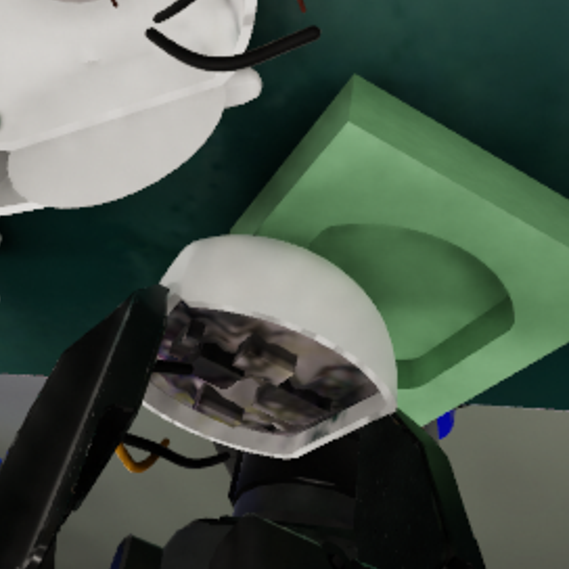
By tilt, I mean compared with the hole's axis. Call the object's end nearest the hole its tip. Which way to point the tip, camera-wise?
Away from the camera.
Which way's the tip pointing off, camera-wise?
Toward the camera.
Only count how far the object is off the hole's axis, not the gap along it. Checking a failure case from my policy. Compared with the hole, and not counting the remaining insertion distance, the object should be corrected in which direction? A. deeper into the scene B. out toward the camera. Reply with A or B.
A
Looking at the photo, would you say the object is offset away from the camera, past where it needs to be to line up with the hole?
No
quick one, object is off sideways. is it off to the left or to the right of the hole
to the left
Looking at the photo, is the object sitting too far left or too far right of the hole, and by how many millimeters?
Too far left, 33.6 mm
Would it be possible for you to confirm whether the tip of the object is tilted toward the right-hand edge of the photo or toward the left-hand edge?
It is tilted toward the right-hand edge.
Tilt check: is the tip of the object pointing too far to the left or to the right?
right
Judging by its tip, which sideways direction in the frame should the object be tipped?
Left
